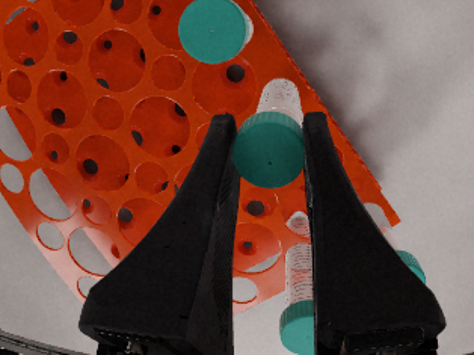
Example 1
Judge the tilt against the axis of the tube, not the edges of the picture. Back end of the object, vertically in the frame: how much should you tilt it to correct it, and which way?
5.6°, up

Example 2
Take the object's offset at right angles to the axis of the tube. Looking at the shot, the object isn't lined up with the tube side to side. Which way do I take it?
Right

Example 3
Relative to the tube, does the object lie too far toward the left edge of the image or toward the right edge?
It lies too far toward the left edge.

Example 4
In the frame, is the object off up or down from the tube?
down
